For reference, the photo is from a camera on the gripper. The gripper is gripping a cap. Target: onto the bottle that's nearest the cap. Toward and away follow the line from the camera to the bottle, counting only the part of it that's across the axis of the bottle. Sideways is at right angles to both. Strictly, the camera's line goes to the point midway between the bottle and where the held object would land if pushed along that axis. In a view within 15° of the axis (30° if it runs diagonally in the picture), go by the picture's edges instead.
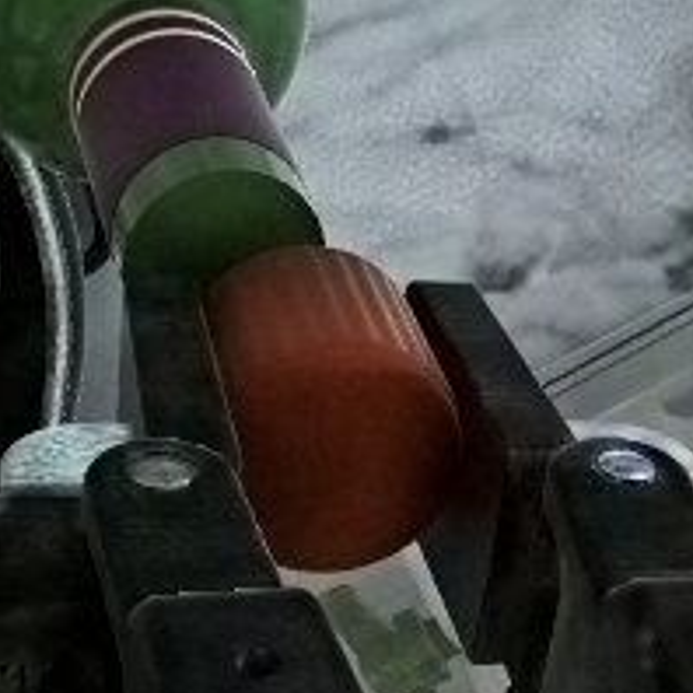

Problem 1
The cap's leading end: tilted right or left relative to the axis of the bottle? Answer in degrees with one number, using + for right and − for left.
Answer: 1
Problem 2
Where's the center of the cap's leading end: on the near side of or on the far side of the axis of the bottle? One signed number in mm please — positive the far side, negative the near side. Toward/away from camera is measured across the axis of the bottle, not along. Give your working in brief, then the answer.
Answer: Leading end at [298, 355], bottle at [224, 264]
Gap along the axis ≈ 5.7 mm
Pushed straight on, it lands at [286, 327]
Its miss has a component of 80.9 px to the far side
Scale that way ≈ 8.57 px/mm
Offset = 80.9 / 8.57 = 9.4 mm
Answer: 9.4
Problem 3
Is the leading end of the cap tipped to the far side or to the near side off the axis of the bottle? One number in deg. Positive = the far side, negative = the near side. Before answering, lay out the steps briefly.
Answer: If it were straight, the cap would be seen about 34° from end-on
It's seen about 28° from end-on
Its tail end leans 34 - 28 = 6° to the near side, so its leading end points to the far side
Answer: 6
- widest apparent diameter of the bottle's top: 209 px
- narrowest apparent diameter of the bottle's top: 180 px
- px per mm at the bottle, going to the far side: 8.8
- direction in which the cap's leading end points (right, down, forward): [-0.03, -0.43, 0.90]
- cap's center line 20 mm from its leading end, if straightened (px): [344, 471]
